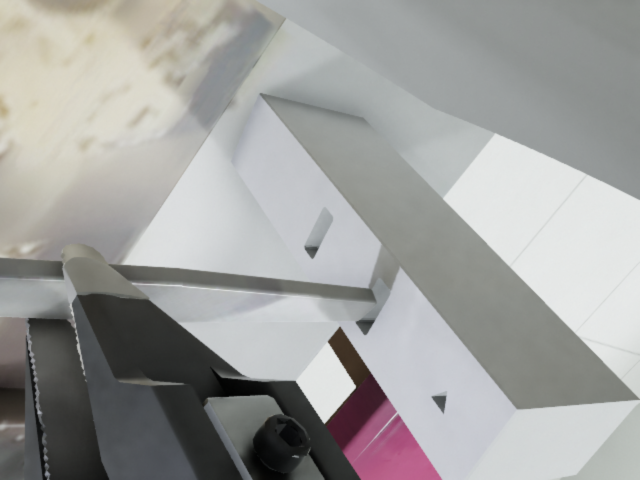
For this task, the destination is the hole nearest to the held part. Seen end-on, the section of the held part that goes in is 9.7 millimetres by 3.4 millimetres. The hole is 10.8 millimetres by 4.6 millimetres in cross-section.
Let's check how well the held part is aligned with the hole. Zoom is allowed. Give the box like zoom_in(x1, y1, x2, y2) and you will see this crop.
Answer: zoom_in(150, 180, 390, 420)
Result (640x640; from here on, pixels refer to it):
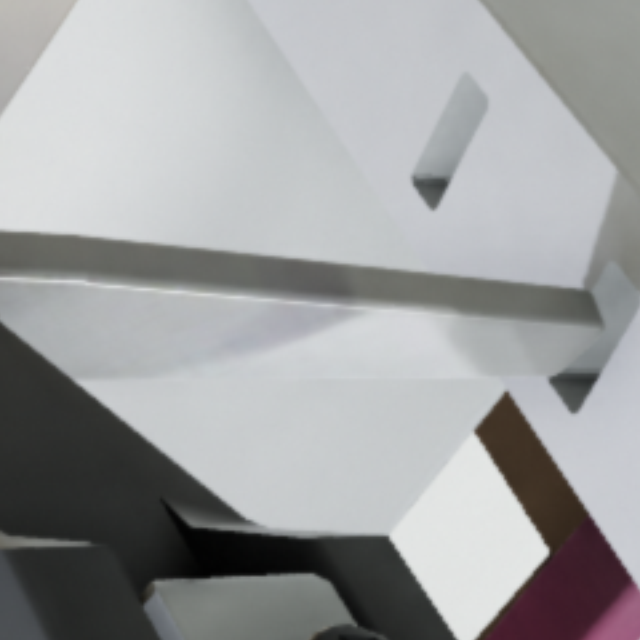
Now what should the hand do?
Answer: Turn the held part 16° counterclockwise, as seen from its back end. Then push it straight in.
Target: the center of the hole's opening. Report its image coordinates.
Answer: (592, 338)
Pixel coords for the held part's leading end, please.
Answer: (577, 333)
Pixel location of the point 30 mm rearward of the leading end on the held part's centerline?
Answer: (192, 314)
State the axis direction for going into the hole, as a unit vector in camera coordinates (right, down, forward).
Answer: [0.80, 0.09, 0.59]
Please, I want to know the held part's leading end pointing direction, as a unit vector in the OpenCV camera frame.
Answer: [0.81, 0.09, 0.59]
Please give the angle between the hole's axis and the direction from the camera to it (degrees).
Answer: 50°
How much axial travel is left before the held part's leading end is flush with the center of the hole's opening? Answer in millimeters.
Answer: 1.6 mm
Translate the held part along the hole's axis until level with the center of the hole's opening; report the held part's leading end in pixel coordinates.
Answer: (595, 334)
